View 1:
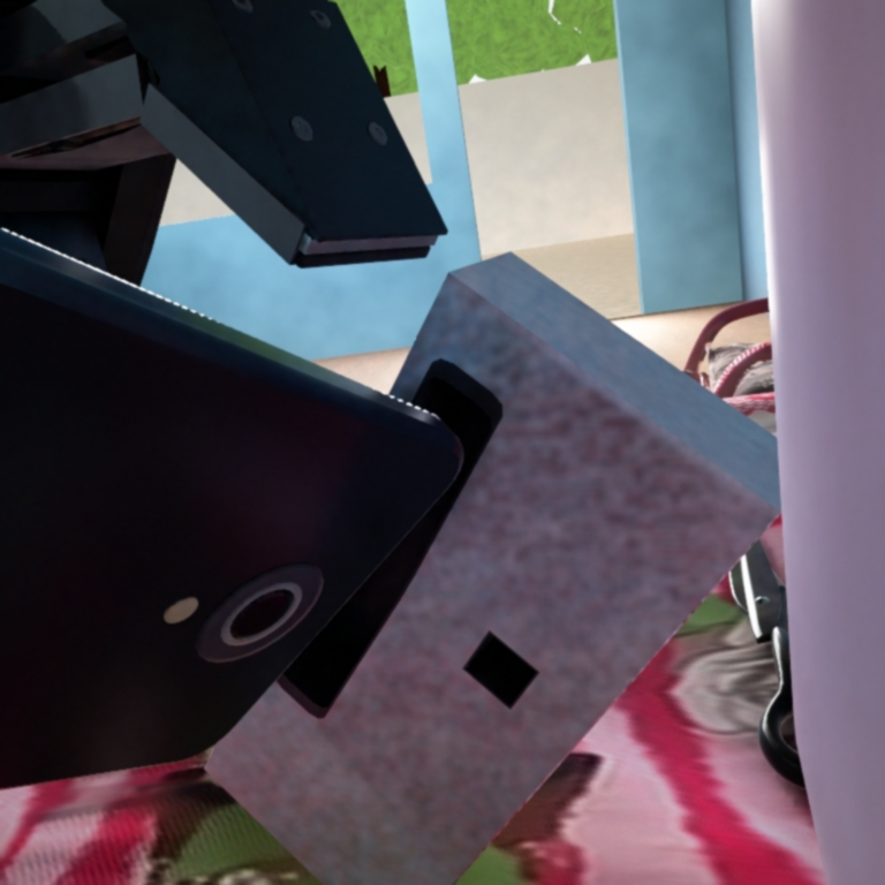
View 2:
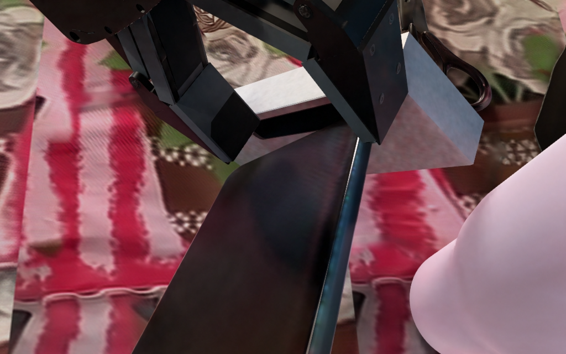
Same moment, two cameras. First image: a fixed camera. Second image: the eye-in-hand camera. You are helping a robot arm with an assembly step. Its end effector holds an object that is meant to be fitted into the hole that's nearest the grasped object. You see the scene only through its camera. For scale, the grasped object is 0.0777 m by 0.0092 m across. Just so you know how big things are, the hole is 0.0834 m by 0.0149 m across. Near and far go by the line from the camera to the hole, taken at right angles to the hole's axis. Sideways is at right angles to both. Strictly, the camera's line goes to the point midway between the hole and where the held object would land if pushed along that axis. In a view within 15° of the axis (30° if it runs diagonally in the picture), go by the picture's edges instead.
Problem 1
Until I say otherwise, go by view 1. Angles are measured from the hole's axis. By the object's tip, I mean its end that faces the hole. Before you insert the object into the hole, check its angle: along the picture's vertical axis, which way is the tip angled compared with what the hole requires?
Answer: Down
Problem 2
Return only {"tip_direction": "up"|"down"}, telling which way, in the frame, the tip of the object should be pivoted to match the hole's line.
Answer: {"tip_direction": "up"}
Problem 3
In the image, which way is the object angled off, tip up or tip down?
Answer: Tip down
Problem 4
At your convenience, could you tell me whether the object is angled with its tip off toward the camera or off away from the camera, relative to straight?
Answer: Away
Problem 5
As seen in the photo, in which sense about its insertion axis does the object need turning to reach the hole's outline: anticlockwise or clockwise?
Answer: anticlockwise
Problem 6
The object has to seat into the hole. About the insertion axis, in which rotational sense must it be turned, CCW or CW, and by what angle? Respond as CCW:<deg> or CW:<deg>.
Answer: CCW:3
